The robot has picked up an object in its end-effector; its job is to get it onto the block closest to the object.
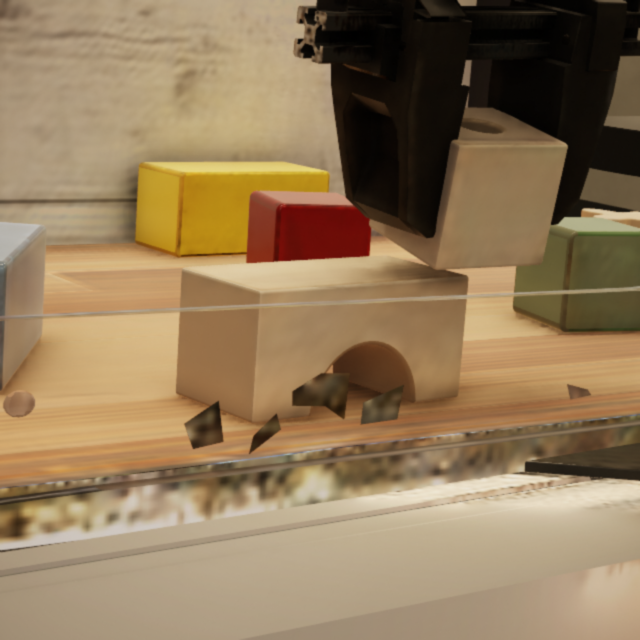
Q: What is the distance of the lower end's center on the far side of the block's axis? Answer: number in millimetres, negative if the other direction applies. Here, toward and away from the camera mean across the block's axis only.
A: 12.7
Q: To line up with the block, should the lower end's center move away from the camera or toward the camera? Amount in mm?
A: toward, 12.7 mm
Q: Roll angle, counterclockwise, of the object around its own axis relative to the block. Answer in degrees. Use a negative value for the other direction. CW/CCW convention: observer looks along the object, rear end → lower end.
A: -8
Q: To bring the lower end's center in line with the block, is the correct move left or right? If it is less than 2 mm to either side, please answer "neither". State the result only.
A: left
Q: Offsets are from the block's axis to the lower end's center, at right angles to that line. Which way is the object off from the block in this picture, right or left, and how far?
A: Right, 28.0 mm
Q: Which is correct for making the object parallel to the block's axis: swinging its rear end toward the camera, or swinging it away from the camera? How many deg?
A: away, 10°
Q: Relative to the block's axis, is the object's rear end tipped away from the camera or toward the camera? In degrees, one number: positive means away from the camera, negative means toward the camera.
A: -10
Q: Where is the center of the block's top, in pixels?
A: [328, 271]
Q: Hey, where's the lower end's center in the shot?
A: [454, 246]
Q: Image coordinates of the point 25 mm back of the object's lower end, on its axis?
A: [474, 142]
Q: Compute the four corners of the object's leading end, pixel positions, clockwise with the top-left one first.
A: [366, 226], [472, 223], [543, 266], [434, 271]
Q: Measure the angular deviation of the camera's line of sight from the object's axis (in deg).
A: 72°
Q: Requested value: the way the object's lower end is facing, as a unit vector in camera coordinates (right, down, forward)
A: [-0.15, 0.92, 0.35]
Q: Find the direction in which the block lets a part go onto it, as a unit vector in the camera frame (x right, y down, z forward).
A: [-0.07, 0.98, 0.19]
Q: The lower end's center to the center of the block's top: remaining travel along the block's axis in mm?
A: 6.0 mm
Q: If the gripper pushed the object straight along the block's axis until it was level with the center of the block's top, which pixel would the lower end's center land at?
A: [452, 271]
